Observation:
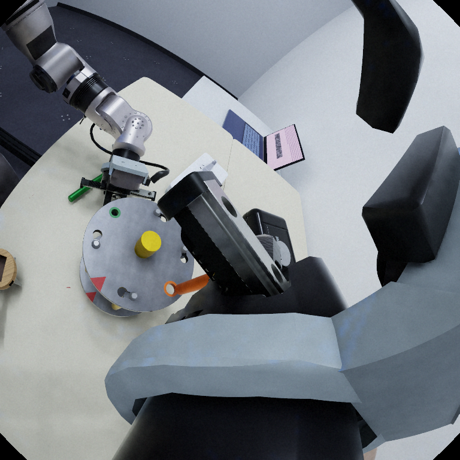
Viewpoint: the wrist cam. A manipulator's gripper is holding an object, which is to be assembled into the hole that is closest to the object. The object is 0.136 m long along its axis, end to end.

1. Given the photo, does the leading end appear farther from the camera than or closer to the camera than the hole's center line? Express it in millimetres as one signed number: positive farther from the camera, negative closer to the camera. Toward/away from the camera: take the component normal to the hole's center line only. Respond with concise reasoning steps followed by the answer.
Leading end at (178, 289), hole at (171, 288)
Gap along the axis ≈ 11.2 mm
Pushed straight in, it lands at (174, 291)
Its miss has a component of 1.6 px farther from the camera
Scale that way ≈ 0.79 px/mm
Offset = 1.6 / 0.79 = 2.0 mm
=> 2.0

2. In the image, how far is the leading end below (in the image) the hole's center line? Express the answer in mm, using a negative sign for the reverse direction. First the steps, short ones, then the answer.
Leading end at (178, 289), hole at (171, 288)
Gap along the axis ≈ 11.2 mm
Pushed straight in, it lands at (174, 291)
Its miss has a component of 3.7 px down in the image
Scale that way ≈ 0.9 px/mm
Offset = 3.7 / 0.9 = 4.1 mm
=> 4.1
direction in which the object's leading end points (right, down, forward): [-0.64, 0.37, 0.68]
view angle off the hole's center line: 27°
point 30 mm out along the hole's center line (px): (183, 283)
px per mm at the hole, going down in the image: 0.9
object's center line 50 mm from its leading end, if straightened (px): (204, 279)
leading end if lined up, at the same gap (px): (175, 286)
